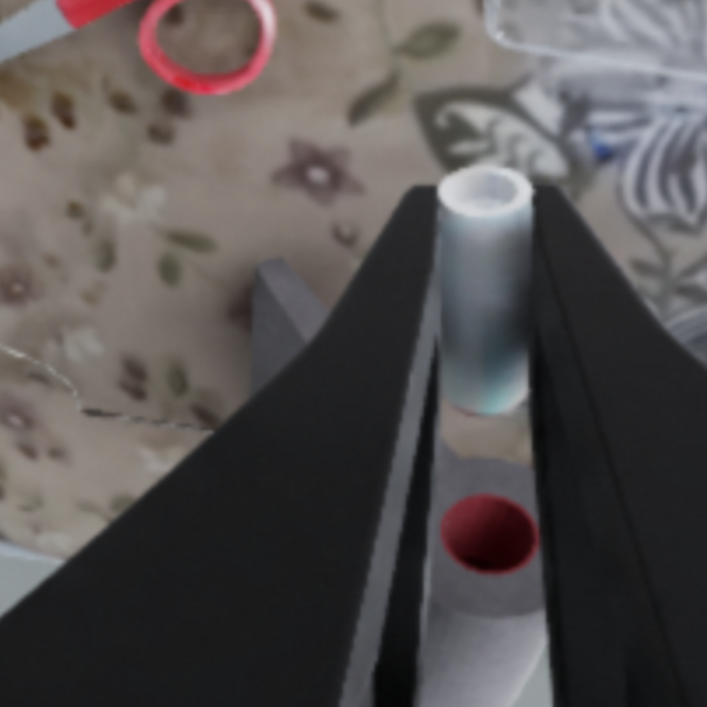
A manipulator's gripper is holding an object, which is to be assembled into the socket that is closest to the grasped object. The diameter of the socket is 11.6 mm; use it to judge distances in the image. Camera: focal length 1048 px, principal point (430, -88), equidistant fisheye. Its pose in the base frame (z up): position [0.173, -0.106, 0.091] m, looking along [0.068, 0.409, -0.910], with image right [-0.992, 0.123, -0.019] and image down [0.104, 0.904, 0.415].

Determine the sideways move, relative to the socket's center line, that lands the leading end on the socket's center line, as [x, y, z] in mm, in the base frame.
[-4.6, 1.2, 5.1]
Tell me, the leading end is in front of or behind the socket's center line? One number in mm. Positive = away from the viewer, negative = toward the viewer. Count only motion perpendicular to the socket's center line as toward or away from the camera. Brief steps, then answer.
Leading end at (483, 389), socket at (490, 534)
Gap along the axis ≈ 23.7 mm
Pushed straight in, it lands at (453, 499)
Its miss has a component of 23.6 px away from the viewer
Scale that way ≈ 6.23 px/mm
Offset = 23.6 / 6.23 = 3.8 mm
Answer: 3.8
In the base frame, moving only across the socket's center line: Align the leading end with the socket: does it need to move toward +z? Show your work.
Move to the right ≈ 5.9 mm, along [-0.94, 0.25, 0.25]
Move away from the viewer ≈ -3.8 mm, along [-0.24, 0.06, -0.97]
z: 5.9 × 0.25 + -3.8 × -0.97 = 5.2 mm
Answer: Yes
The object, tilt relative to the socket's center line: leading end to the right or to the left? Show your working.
Leading end at (483, 389)
20 mm back along its center line: (484, 255)
If it were straight, that would be at (516, 267)
The difference has a component of 33.9 px to the left
At about 9.72 px/mm, that's 33.9 / 9.72 = 3.5 mm
Its tail end leans asin(3.5 / 20) = 10° that way, so its leading end points to the right
Answer: Right
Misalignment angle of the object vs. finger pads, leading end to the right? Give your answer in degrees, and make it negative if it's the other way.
0
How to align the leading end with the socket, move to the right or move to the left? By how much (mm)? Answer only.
5.9 mm right
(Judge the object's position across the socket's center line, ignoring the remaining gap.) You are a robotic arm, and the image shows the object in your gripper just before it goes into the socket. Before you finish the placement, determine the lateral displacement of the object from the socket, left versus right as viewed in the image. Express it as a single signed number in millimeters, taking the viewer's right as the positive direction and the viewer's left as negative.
-5.9 mm
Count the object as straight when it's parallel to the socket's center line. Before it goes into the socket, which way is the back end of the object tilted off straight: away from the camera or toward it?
The back end is tilted 3° away from the camera.
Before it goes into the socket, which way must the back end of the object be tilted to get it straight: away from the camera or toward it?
The back end must be tilted 3° toward the camera.
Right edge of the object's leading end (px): (530, 395)
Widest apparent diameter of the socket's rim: 91 px
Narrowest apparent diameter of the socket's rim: 73 px
